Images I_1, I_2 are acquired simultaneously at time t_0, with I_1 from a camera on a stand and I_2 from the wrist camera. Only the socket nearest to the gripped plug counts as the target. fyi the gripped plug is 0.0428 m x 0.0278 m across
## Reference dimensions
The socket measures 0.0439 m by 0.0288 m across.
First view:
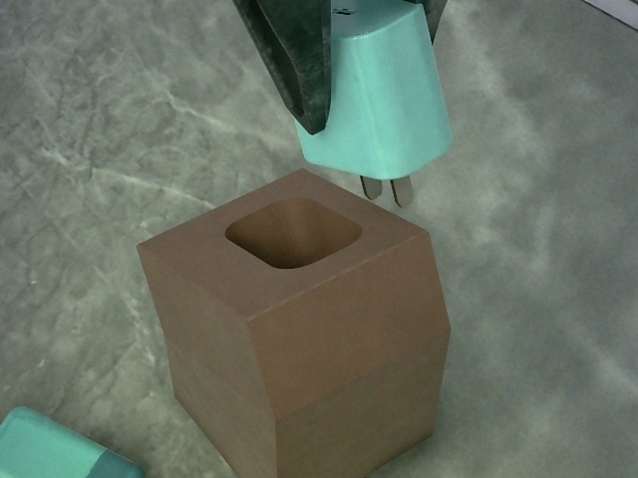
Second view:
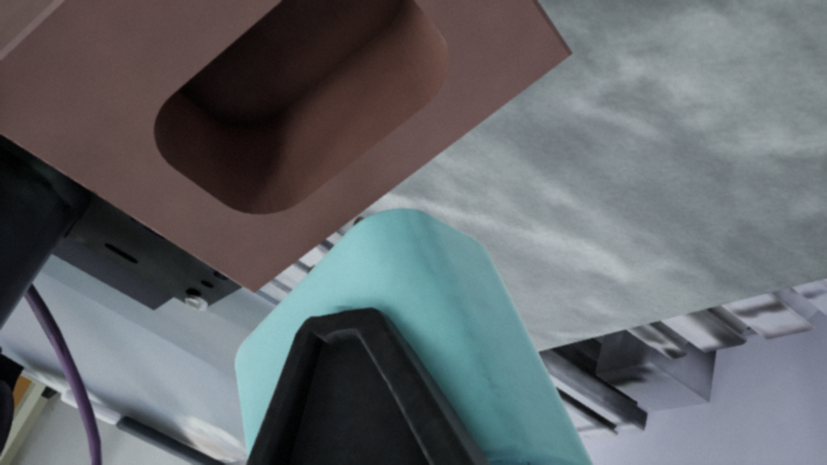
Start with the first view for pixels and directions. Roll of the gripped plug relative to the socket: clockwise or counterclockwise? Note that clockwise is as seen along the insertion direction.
Counterclockwise
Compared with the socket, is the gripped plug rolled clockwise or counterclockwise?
Counterclockwise
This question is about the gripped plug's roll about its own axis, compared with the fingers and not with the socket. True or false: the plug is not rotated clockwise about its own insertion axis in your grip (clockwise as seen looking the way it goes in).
True
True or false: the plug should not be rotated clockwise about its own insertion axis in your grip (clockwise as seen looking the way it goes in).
False
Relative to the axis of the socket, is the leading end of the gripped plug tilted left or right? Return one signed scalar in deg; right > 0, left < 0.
0
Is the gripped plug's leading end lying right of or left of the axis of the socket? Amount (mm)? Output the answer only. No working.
Right, 29.0 mm
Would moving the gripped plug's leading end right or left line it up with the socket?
Left
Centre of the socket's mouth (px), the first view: [292, 231]
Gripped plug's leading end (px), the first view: [390, 201]
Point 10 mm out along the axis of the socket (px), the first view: [284, 200]
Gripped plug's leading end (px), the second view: [341, 246]
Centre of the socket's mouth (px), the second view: [305, 101]
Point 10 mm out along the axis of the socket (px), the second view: [317, 139]
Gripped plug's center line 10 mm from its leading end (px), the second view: [354, 286]
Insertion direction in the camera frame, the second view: [-0.27, -0.66, 0.70]
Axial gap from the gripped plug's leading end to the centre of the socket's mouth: 2.5 mm
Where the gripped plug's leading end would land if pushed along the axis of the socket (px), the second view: [338, 236]
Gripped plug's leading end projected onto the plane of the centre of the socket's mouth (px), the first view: [392, 209]
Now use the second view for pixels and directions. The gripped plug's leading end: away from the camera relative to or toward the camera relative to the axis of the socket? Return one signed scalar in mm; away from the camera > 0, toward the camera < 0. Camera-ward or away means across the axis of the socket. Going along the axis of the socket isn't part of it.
+29.1
